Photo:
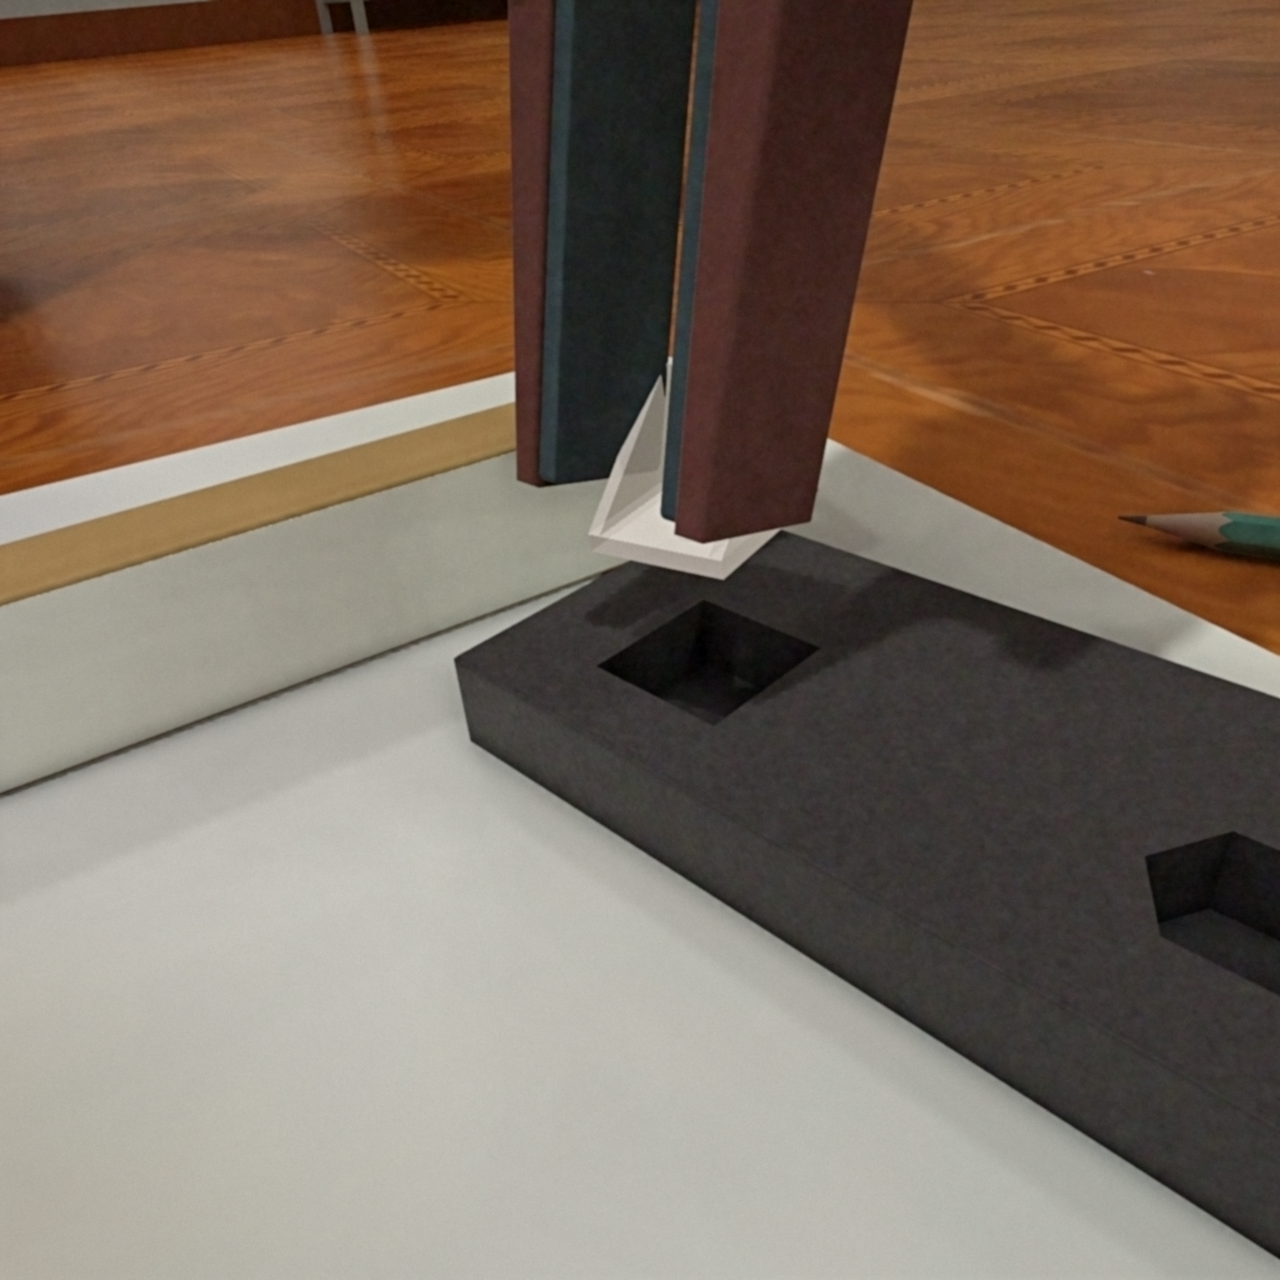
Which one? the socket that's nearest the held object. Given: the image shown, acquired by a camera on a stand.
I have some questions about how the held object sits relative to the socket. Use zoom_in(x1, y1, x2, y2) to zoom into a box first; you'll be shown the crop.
zoom_in(490, 360, 890, 760)
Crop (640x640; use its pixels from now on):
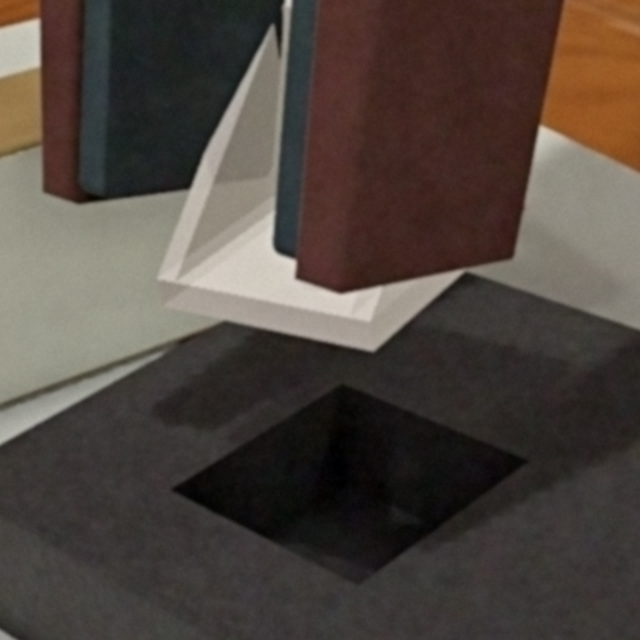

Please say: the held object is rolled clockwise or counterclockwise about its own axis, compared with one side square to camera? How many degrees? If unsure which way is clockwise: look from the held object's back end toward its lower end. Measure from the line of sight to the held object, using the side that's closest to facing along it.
clockwise, 36°

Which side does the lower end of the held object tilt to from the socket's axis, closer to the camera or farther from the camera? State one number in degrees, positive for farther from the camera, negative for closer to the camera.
-1

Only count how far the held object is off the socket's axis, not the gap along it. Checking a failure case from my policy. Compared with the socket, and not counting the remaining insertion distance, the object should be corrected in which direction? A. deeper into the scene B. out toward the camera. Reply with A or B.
B

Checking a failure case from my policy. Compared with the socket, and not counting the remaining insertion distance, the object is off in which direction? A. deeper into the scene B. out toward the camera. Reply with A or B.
A

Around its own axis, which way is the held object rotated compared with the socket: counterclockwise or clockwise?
counterclockwise

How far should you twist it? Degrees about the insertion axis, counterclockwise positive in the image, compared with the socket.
-9

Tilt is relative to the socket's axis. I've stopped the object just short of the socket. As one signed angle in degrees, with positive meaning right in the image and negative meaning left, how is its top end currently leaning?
-4°
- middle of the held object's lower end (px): (336, 269)
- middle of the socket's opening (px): (349, 475)
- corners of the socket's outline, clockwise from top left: (169, 489), (342, 383), (529, 460), (358, 585)
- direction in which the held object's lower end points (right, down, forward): [0.14, 0.84, 0.52]
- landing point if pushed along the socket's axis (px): (344, 433)
